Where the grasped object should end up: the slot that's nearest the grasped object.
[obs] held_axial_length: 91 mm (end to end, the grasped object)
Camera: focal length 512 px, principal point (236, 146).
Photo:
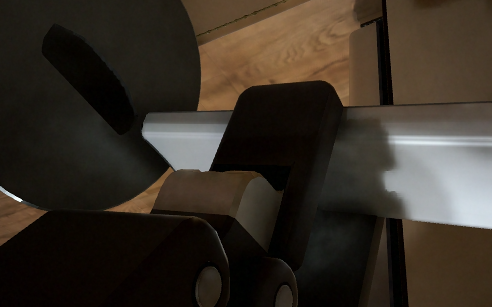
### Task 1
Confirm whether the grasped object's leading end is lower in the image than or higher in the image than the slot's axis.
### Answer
Lower
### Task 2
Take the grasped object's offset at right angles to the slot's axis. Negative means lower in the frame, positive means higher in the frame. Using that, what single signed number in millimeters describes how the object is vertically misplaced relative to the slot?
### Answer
-15.7 mm
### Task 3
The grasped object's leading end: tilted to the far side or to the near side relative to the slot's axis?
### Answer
Near side
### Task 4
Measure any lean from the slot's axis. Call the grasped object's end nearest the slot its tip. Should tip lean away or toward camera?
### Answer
away
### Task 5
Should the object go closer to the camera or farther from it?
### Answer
Closer
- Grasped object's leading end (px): (172, 154)
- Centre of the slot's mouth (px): (95, 79)
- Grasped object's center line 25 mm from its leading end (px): (246, 157)
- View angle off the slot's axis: 28°
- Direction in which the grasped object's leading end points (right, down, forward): [-0.81, -0.02, 0.58]
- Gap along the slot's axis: 5.7 mm
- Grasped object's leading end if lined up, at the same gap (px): (107, 80)
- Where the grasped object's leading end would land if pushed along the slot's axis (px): (160, 151)
